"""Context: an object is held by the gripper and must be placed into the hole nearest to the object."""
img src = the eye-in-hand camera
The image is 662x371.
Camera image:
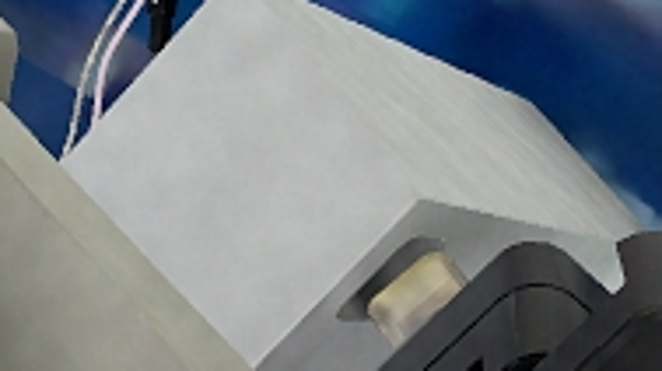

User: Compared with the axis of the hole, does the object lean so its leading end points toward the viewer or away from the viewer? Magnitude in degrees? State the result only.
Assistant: Toward, 0.7 deg
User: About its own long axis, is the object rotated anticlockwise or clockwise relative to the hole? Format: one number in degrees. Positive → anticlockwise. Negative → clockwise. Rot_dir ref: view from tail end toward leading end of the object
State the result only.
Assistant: -10.4
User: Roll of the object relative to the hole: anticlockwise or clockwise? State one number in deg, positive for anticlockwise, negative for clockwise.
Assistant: -10.4
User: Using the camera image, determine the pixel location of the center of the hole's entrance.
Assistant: (391, 279)
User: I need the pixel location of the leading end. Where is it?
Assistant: (404, 279)
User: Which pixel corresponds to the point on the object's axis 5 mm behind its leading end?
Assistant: (423, 305)
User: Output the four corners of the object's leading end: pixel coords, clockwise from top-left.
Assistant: (358, 304), (430, 243), (448, 255), (379, 313)
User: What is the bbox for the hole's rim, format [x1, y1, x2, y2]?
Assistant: [327, 234, 453, 321]
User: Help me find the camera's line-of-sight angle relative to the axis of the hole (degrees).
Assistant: 70.1 deg
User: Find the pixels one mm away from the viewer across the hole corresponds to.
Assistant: 2.2
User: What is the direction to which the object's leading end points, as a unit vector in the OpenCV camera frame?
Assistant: [-0.57, -0.69, 0.45]
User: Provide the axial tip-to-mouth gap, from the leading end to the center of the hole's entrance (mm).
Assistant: 2.3 mm
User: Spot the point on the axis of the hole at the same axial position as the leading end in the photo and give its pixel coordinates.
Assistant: (400, 290)
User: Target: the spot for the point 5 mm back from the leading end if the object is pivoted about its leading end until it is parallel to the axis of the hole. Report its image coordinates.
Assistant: (424, 304)
